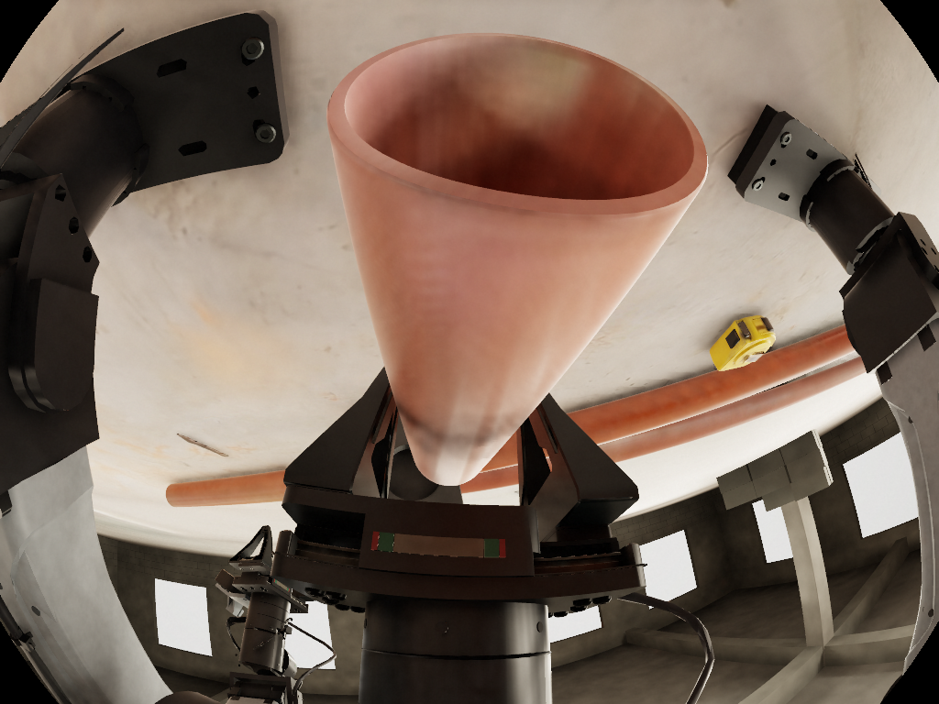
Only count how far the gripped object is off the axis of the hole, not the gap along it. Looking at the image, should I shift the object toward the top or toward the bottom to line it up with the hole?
Shift it toward the top of the image.

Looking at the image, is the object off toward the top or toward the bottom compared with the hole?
It's off toward the bottom of the image.

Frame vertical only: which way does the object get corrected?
Toward the top

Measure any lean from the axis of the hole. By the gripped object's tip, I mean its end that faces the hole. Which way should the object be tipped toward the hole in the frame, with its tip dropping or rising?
dropping

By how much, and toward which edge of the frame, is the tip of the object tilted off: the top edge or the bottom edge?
7.0° toward the top edge

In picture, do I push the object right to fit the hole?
No
